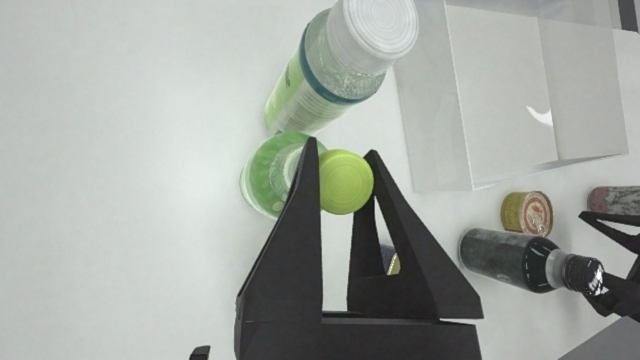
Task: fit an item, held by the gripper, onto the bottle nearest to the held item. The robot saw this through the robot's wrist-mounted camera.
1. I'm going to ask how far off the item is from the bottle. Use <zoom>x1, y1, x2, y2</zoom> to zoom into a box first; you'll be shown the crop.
<zoom>260, 140, 400, 280</zoom>
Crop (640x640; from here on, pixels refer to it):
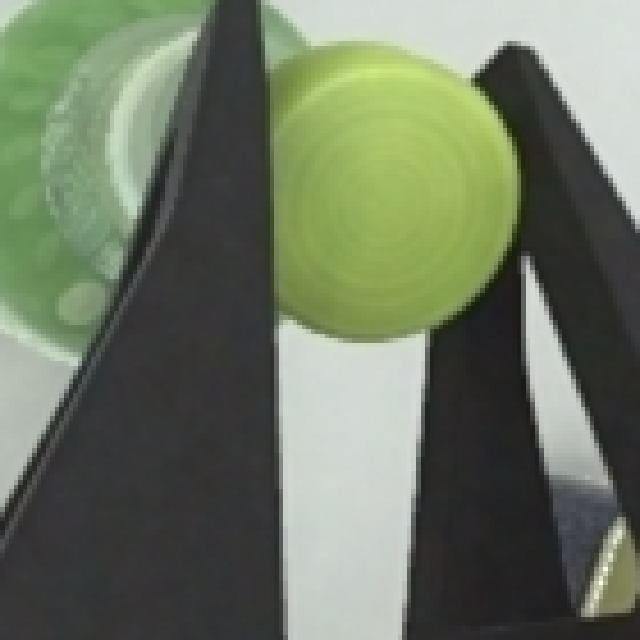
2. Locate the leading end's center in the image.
(350, 180)
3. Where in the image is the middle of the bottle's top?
(259, 141)
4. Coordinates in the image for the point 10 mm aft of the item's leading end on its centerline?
(378, 201)
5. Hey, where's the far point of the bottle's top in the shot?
(360, 125)
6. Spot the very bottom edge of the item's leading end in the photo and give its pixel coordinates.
(365, 312)
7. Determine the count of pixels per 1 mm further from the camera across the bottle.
8.2
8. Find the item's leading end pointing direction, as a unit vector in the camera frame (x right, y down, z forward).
[-0.21, -0.21, 0.95]
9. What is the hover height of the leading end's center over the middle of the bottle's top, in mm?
10
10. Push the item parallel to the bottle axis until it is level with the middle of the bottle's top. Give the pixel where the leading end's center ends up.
(314, 185)
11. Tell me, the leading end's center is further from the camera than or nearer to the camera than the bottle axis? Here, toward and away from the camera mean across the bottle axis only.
further
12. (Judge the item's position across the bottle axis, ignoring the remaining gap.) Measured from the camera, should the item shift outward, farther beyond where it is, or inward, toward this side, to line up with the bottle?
Inward
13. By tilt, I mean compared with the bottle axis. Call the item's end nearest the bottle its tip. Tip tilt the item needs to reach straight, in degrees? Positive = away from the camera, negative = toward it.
-10°
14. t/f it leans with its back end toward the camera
true
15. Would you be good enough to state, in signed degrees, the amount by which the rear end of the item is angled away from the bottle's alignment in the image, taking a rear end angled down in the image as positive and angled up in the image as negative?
+13°
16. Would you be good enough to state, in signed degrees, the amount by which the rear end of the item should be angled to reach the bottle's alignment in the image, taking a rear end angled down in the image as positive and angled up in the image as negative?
-13°
